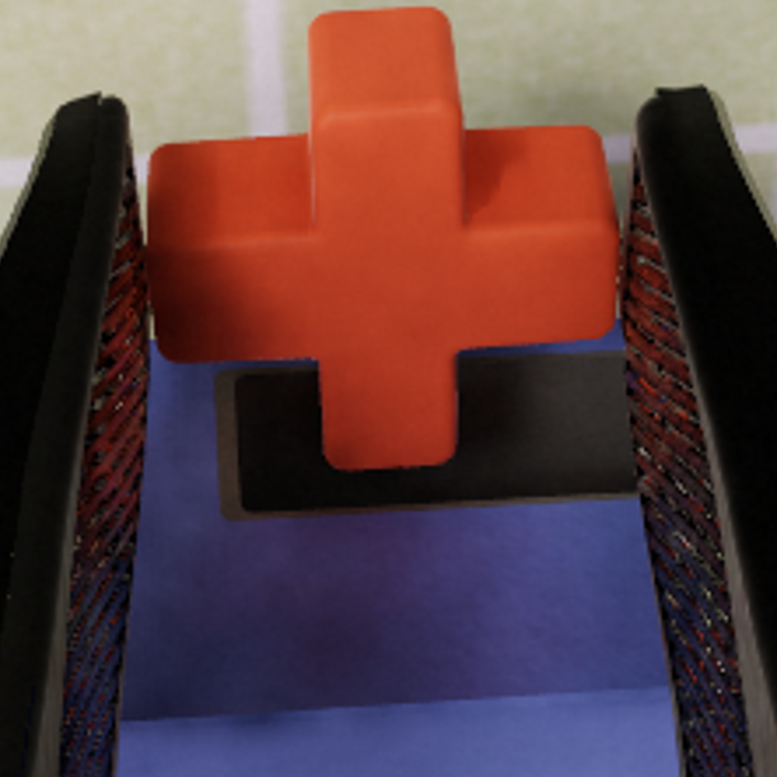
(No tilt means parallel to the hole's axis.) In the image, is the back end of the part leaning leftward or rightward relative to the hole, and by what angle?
Leftward, 2°
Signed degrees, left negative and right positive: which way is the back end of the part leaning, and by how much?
-2°
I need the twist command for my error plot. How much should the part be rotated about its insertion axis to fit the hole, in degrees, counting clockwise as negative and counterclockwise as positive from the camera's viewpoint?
2°
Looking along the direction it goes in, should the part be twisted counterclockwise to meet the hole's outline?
Yes.
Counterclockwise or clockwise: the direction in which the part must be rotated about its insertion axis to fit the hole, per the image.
counterclockwise
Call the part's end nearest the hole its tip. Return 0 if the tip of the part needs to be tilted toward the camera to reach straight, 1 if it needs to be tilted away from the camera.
1
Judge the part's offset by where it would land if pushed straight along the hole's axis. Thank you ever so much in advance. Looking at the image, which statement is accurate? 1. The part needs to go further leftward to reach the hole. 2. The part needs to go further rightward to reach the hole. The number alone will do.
2
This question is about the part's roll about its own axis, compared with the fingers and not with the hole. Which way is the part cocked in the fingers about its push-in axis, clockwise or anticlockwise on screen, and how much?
anticlockwise, 2°
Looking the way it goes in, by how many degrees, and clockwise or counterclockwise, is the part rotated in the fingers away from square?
It's rotated 2° counterclockwise away from square.
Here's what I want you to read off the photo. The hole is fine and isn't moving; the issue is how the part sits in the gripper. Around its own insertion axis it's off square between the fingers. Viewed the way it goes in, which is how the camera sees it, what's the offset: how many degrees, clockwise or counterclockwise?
2 degrees counterclockwise
